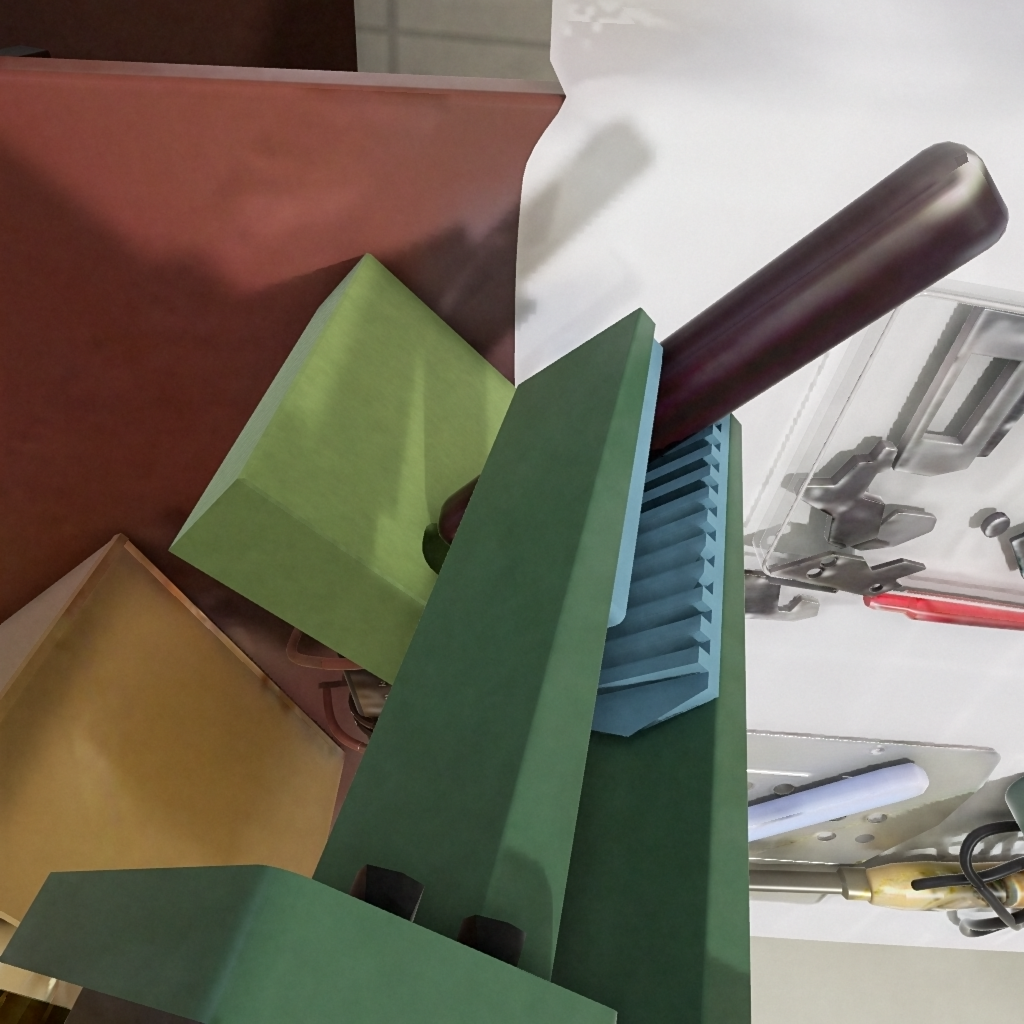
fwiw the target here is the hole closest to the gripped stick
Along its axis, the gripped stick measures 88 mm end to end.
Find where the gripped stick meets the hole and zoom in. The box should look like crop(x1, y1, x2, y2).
crop(340, 450, 510, 620)
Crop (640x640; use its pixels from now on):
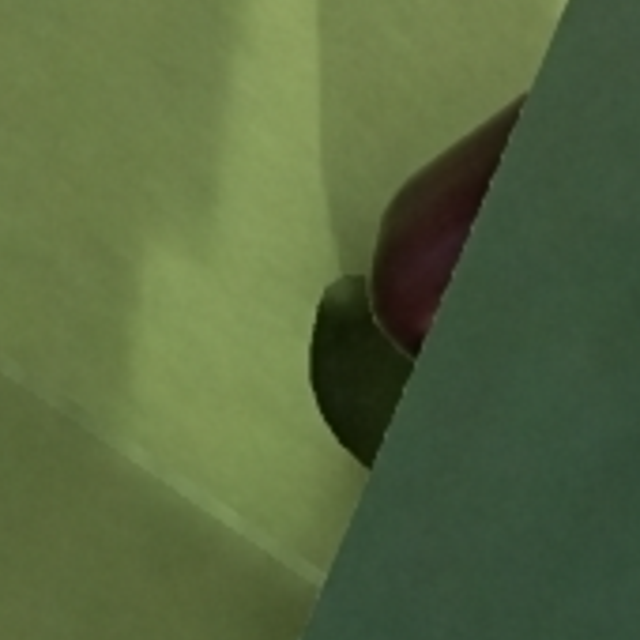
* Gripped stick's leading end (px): [443, 337]
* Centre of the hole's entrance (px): [431, 414]
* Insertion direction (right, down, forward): [-0.71, 0.53, 0.46]
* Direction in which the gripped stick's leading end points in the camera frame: [-0.73, 0.49, 0.48]
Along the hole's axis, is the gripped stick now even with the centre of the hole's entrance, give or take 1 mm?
Yes
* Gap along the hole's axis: 0.6 mm
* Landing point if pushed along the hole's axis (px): [433, 344]
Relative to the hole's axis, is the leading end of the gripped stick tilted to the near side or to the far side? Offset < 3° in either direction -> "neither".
neither
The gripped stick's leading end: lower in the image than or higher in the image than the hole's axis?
Higher
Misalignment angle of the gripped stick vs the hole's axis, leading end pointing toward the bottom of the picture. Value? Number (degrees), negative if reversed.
-2
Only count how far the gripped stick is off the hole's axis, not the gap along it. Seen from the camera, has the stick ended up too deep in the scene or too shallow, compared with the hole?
Too deep
